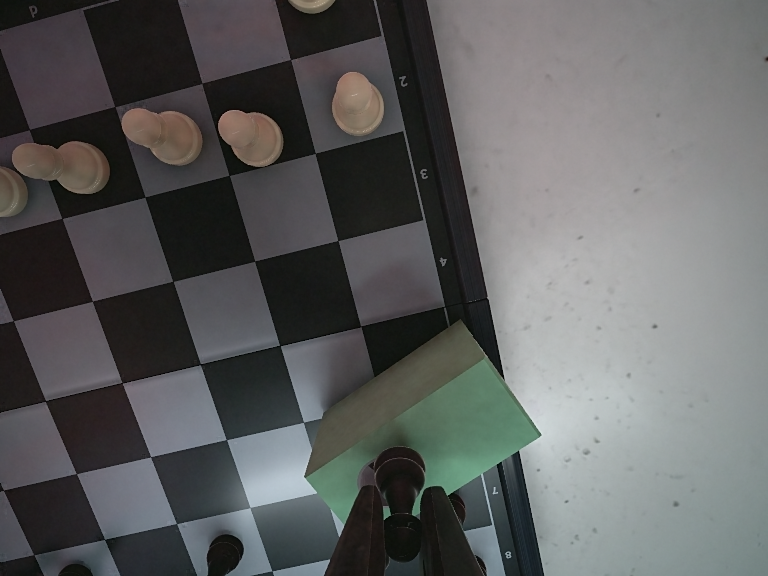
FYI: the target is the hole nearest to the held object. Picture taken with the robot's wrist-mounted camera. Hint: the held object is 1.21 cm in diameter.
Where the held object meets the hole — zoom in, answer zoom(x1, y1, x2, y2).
zoom(260, 326, 510, 576)
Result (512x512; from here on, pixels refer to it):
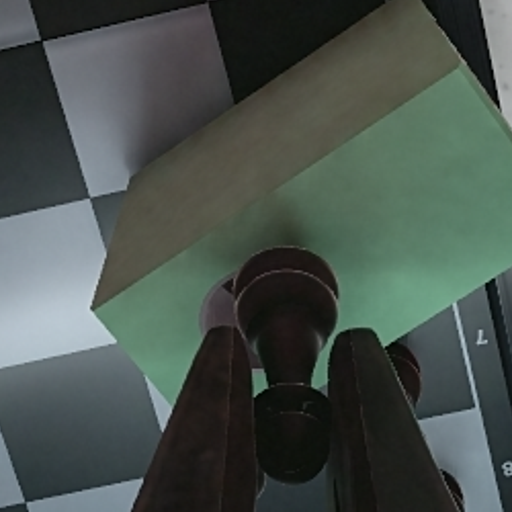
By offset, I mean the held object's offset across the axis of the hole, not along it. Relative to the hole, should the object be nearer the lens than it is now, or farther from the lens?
Farther
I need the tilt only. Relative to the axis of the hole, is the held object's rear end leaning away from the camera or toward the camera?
Away
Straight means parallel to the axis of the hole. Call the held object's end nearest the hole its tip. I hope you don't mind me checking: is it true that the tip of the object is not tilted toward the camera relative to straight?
No
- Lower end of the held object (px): [285, 284]
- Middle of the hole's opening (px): [258, 321]
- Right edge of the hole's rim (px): [311, 320]
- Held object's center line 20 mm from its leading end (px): [291, 446]
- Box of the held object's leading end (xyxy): [233, 244, 337, 323]
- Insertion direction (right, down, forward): [0.00, -0.18, 0.98]
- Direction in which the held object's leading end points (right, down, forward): [0.00, -0.39, 0.92]
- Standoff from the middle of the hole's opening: 5.6 mm
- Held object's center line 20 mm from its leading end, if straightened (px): [292, 410]
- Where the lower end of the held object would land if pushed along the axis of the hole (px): [284, 257]
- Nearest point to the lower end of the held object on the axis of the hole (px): [258, 350]
